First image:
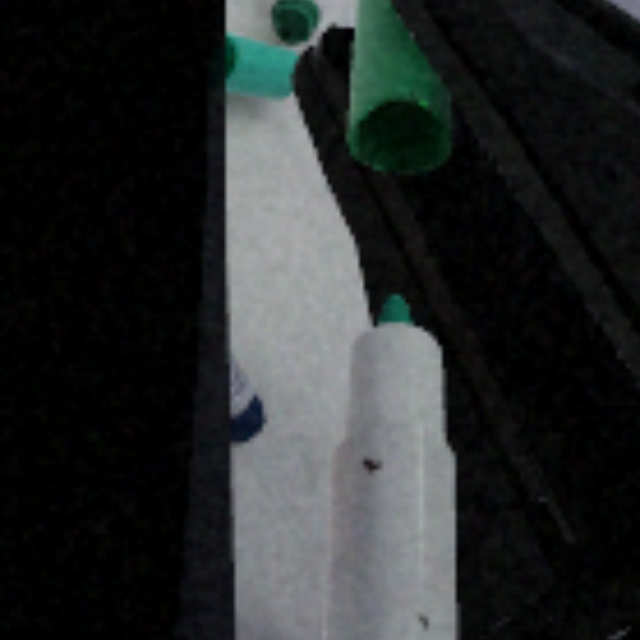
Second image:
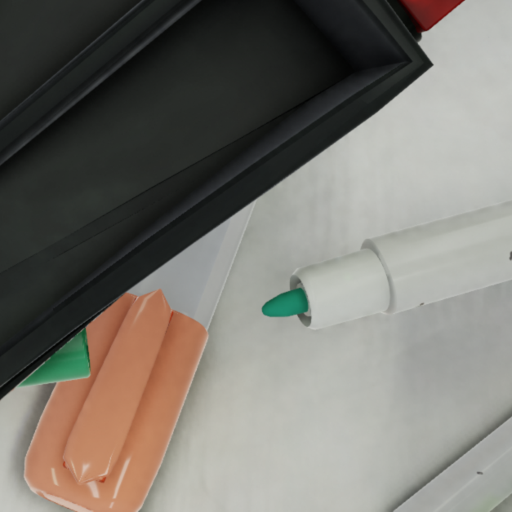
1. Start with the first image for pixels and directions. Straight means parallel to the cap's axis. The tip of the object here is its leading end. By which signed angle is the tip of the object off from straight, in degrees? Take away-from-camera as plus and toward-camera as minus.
-10°
